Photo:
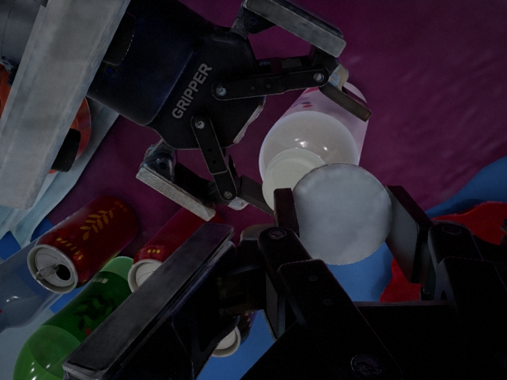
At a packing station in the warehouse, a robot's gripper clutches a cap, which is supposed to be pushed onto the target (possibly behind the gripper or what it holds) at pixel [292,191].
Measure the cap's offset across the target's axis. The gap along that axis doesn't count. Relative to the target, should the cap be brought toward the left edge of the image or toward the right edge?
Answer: It should be brought toward the left edge.
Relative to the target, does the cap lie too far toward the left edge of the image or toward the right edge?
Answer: It lies too far toward the right edge.
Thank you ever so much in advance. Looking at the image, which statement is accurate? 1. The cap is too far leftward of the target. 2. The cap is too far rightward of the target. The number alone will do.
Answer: 2
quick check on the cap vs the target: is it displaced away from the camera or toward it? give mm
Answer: toward the camera, 30.3 mm
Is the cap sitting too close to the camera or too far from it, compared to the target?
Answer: Too close
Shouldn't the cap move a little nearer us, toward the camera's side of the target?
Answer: No
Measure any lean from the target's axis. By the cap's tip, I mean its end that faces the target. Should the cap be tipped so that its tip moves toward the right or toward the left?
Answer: Its tip should move toward the right.
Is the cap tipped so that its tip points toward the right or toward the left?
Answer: Its tip points toward the left.
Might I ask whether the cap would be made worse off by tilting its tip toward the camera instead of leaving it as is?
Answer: No
